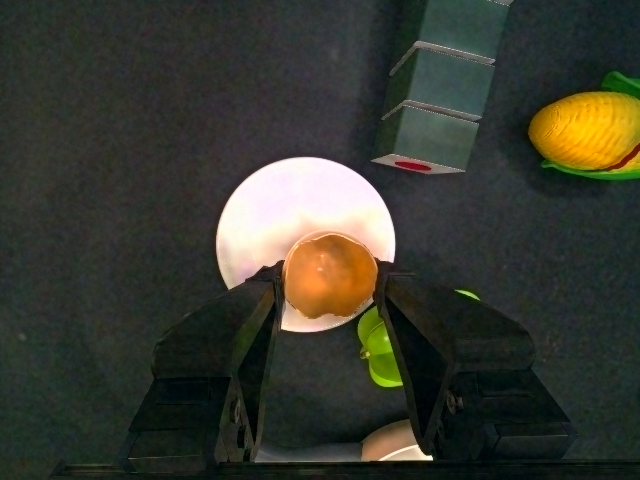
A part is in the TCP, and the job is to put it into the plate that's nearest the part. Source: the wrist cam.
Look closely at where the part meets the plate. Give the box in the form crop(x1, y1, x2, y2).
crop(160, 110, 470, 420)
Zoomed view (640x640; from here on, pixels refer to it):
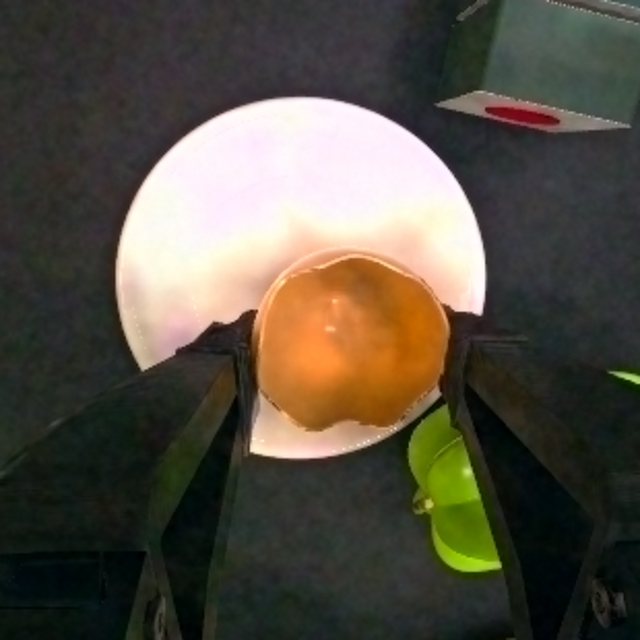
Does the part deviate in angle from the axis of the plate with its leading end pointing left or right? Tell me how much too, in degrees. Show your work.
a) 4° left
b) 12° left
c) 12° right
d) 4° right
Leading end at (331, 296)
30 mm back along its center line: (353, 354)
If it were straight, that would be at (343, 330)
The difference has a component of 10.5 px right
At about 4.67 px/mm, that's 10.5 / 4.67 = 2.2 mm
Its back end leans asin(2.2 / 30) = 4° that way, so its leading end points left
Answer: a
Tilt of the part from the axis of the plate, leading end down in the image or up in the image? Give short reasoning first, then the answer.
Leading end at (331, 296)
30 mm back along its center line: (353, 354)
If it were straight, that would be at (343, 330)
The difference has a component of 25.4 px down in the image
At about 4.5 px/mm, that's 25.4 / 4.5 = 5.6 mm
Its back end leans asin(5.6 / 30) = 11° that way, so its leading end points up in the image
Answer: Up
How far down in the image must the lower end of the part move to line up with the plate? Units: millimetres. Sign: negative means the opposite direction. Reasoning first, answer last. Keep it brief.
Leading end at (331, 296), plate at (302, 288)
Gap along the axis ≈ 5.8 mm
Pushed straight in, it lands at (329, 291)
Its miss has a component of 3.3 px down in the image
Scale that way ≈ 3.61 px/mm
Offset = 3.3 / 3.61 = 0.9 mm
Answer: -0.9
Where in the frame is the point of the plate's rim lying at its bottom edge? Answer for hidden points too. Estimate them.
(304, 442)
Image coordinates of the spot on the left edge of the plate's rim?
(132, 291)
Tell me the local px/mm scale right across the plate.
3.7
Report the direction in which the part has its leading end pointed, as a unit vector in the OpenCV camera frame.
[-0.16, -0.37, 0.92]
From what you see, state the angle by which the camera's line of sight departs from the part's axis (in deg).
26°
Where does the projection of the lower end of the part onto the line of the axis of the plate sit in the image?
(303, 293)
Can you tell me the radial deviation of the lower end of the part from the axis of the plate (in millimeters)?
7.3 mm
